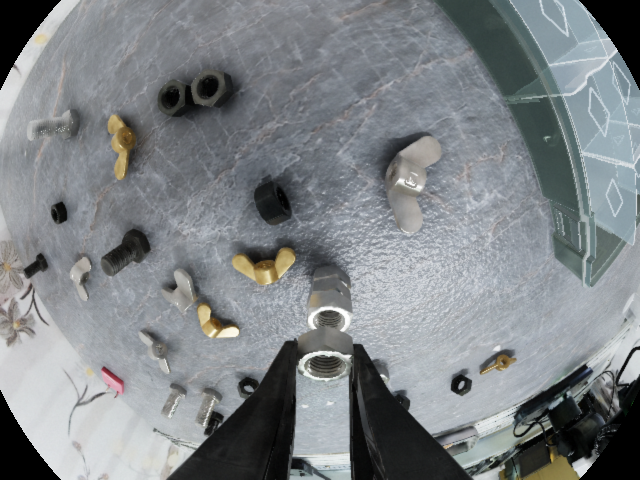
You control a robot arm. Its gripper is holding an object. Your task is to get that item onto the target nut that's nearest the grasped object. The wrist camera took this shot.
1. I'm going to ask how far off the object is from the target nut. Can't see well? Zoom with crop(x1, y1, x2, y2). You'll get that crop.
crop(270, 270, 400, 400)
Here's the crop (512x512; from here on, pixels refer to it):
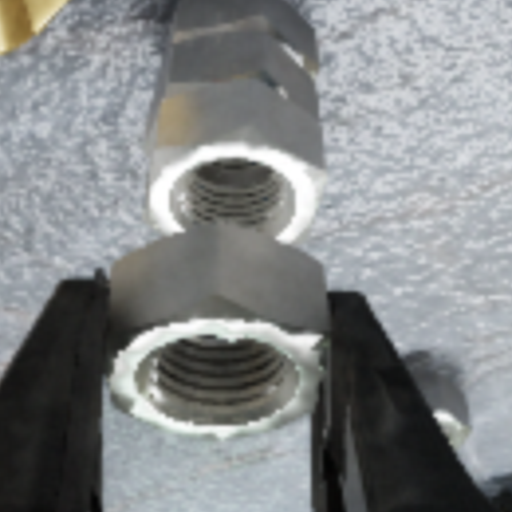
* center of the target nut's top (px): (231, 204)
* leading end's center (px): (217, 295)
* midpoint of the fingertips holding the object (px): (217, 335)
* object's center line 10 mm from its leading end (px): (217, 362)
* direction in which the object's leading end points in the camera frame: [0.02, -0.40, 0.92]
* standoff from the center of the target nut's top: 21.1 mm
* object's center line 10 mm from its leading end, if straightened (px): (215, 362)
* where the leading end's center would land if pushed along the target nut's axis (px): (222, 177)
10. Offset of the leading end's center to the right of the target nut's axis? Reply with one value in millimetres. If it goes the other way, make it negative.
-1.3
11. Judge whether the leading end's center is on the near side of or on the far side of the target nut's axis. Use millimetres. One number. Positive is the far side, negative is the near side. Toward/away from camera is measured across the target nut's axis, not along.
-5.0
